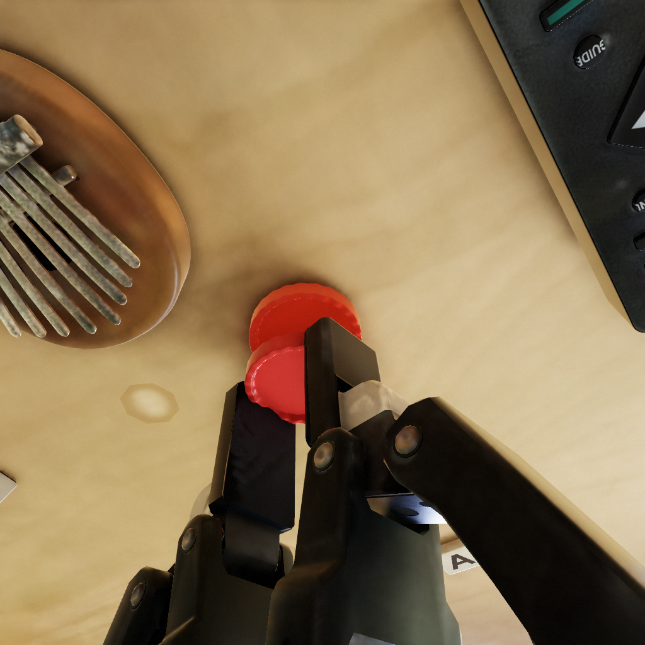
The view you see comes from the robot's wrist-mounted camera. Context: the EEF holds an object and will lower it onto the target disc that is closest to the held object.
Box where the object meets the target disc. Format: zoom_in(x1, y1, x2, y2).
zoom_in(170, 240, 430, 500)
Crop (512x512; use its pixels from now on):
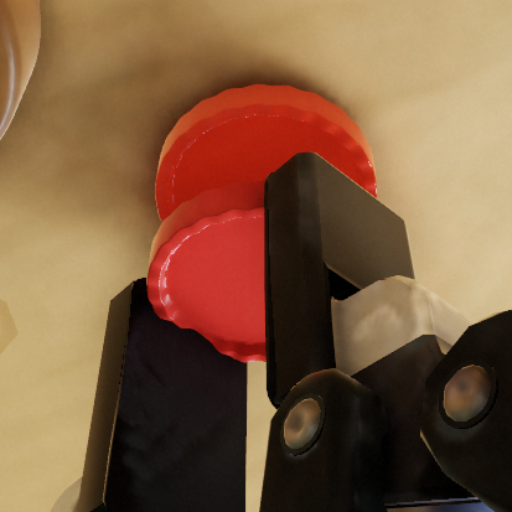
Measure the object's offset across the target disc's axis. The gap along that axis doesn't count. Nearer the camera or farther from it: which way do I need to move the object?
Nearer the camera.
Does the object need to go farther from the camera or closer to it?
Closer to the camera, by 7.9 mm.
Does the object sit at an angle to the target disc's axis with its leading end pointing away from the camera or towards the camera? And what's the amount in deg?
5° towards
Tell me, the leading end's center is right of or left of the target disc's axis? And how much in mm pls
0.5 mm left
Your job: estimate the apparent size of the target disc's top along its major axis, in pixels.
223
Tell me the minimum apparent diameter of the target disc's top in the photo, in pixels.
177
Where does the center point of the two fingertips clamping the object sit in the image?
(254, 255)
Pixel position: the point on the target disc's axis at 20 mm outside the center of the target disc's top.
(265, 296)
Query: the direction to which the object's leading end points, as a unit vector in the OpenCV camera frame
[-0.01, -0.65, 0.76]
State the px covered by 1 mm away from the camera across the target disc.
5.6
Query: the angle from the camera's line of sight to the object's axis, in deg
46
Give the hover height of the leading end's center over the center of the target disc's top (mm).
4.1
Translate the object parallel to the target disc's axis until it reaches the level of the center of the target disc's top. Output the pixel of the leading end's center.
(262, 242)
